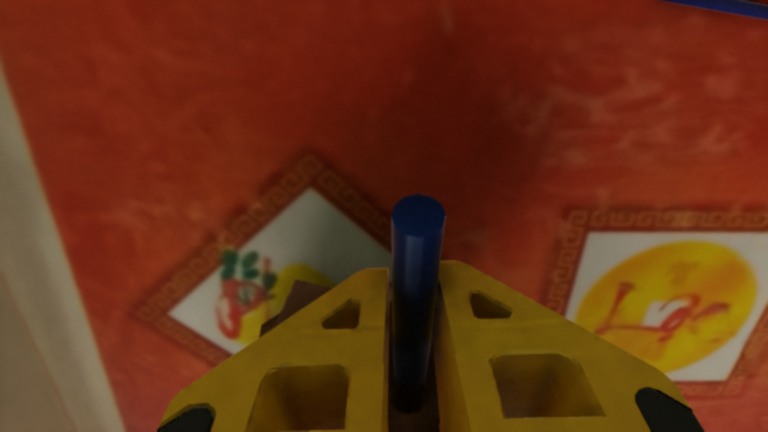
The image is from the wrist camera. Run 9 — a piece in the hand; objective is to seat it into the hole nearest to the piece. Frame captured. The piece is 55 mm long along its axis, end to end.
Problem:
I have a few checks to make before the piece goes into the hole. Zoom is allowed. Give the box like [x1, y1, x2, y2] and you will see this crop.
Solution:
[290, 232, 490, 432]
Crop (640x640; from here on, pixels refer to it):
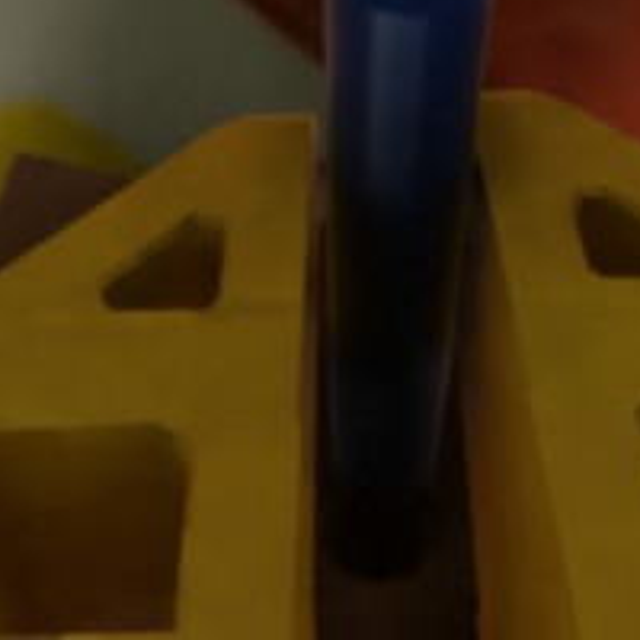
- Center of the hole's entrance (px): [379, 523]
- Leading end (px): [384, 454]
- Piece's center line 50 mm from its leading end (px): [408, 9]
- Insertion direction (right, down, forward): [-0.05, 0.68, 0.74]
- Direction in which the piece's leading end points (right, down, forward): [0.02, 0.59, 0.80]
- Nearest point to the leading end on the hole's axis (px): [382, 507]
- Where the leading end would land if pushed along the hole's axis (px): [382, 471]
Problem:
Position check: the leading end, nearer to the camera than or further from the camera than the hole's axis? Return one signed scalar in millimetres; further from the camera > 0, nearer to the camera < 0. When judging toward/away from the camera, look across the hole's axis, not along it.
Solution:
4
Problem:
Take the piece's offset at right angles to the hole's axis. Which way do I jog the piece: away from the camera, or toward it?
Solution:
toward
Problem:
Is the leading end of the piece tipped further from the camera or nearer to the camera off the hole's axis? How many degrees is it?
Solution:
Further, 7°
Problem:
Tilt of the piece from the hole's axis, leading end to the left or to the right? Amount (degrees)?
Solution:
Right, 3°
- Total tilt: 7°
